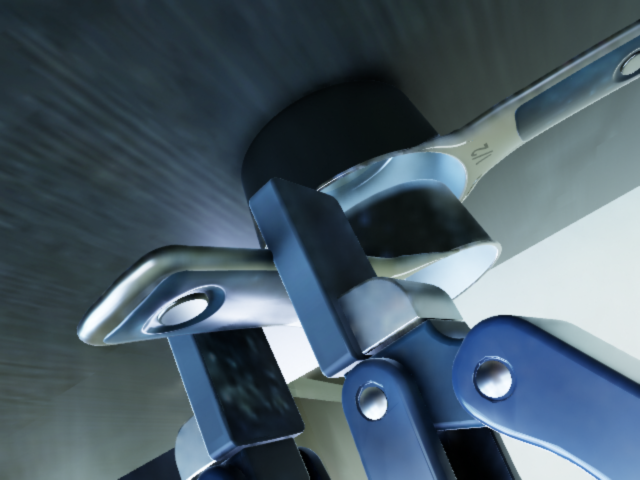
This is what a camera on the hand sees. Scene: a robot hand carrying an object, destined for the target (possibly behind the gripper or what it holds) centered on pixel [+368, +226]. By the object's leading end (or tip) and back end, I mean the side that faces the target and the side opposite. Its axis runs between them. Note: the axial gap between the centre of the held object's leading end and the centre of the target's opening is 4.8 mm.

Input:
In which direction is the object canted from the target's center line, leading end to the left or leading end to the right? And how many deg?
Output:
Left, 4°
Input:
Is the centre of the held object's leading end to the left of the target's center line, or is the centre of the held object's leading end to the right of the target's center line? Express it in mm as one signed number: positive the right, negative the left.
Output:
0.0
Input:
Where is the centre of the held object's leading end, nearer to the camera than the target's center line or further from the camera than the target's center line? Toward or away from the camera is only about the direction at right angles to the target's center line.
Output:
Nearer
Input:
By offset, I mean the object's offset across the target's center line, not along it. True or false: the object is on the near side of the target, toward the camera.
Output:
True
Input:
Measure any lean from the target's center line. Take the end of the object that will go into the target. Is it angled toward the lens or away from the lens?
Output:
Toward the lens
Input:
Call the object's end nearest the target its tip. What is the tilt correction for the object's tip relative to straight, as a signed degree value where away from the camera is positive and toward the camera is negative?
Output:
+4°
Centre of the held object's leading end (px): (371, 232)
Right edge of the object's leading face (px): (445, 187)
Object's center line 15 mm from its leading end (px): (396, 272)
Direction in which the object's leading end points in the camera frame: [-0.46, -0.80, 0.39]
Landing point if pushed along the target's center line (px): (365, 220)
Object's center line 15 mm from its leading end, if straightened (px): (393, 272)
